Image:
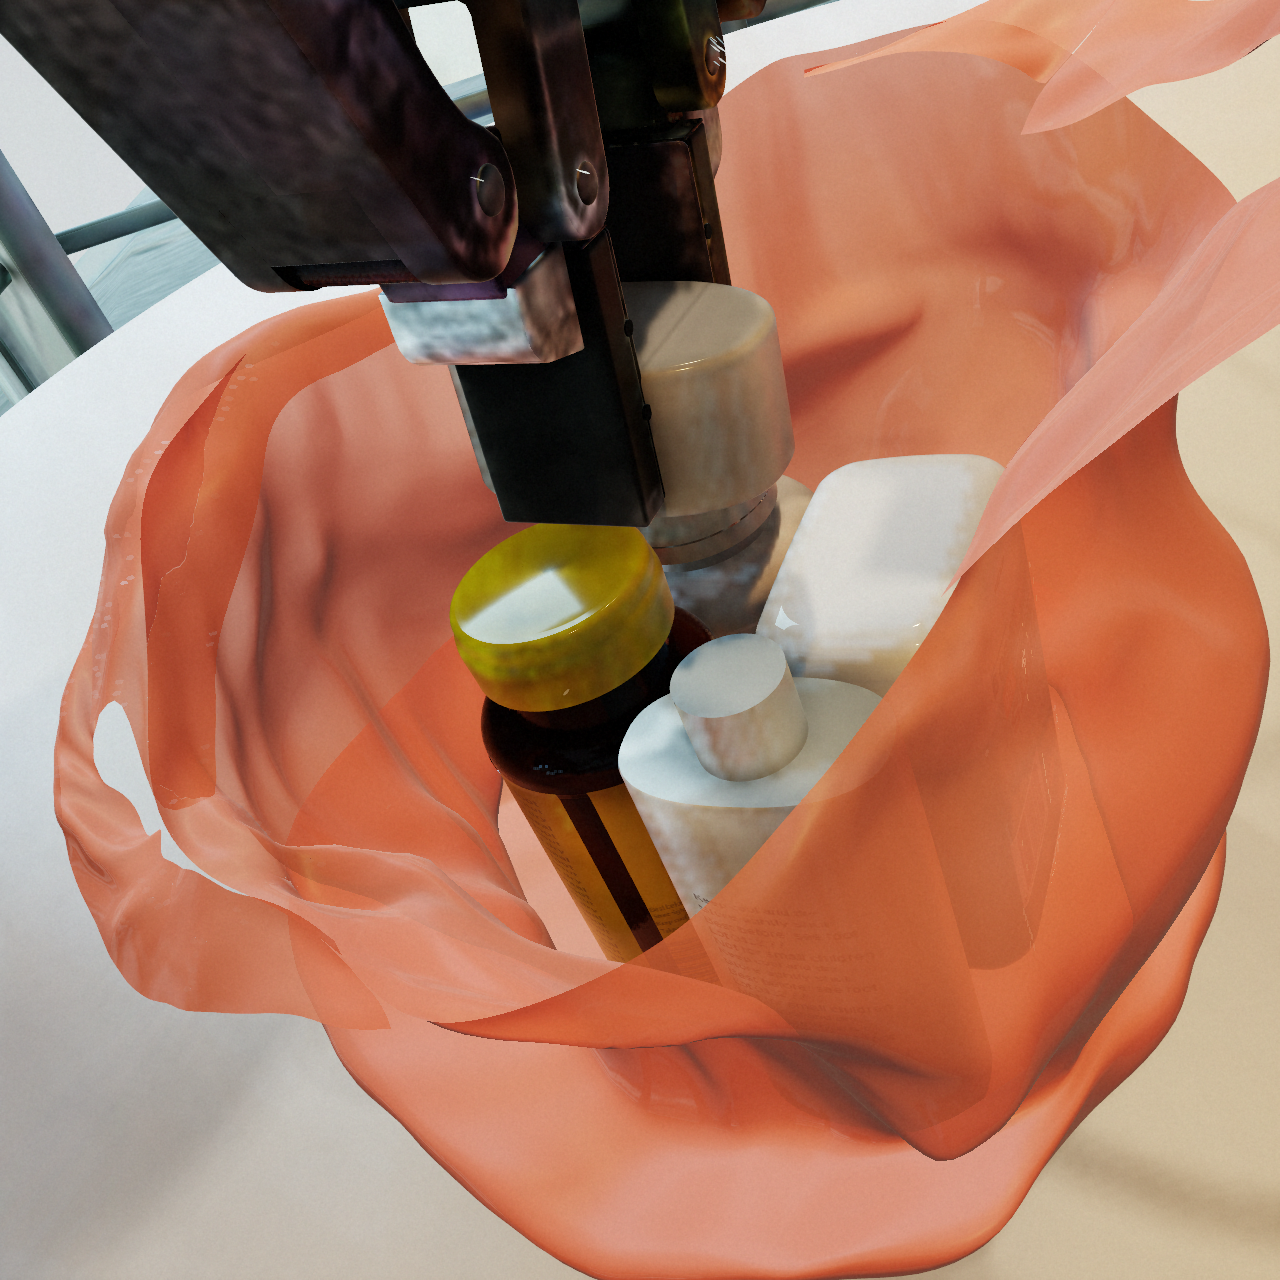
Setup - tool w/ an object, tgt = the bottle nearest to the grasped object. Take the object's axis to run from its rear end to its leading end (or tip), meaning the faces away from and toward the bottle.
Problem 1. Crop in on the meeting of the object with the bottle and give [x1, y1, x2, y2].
[410, 210, 920, 720]
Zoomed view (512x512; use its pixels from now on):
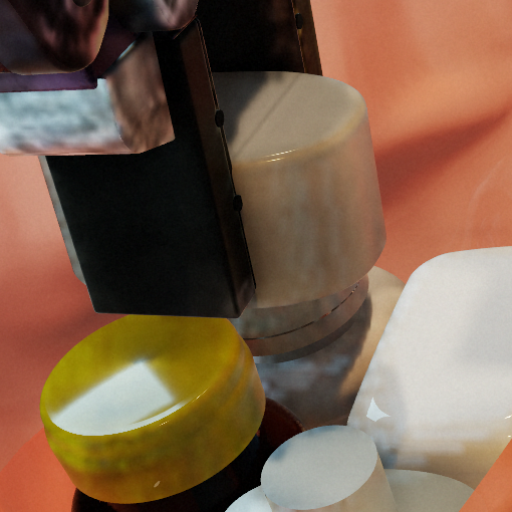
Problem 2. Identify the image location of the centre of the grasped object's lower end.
[225, 250]
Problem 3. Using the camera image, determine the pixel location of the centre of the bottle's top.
[318, 466]
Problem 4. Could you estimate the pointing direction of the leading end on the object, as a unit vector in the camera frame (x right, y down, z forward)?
[0.20, 0.76, 0.62]
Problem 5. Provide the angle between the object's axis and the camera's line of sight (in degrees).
59.9°
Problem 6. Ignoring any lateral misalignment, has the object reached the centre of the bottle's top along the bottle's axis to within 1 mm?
no
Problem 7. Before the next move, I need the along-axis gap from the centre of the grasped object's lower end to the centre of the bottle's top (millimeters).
34.3 mm
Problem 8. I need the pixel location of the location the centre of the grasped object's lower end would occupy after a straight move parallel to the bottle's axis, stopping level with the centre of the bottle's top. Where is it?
[295, 430]
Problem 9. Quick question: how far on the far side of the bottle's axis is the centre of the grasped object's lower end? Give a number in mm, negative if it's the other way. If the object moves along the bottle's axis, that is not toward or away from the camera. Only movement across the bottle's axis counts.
9.9
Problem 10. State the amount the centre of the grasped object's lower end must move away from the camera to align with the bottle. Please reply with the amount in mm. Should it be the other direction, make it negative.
-9.9
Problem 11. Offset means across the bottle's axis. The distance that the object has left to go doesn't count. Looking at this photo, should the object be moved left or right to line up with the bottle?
It should be moved right.
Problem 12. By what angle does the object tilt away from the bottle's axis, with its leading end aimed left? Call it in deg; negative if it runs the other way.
7.1
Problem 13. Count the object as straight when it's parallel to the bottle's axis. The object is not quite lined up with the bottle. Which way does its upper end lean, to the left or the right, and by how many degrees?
To the right, 7.1°
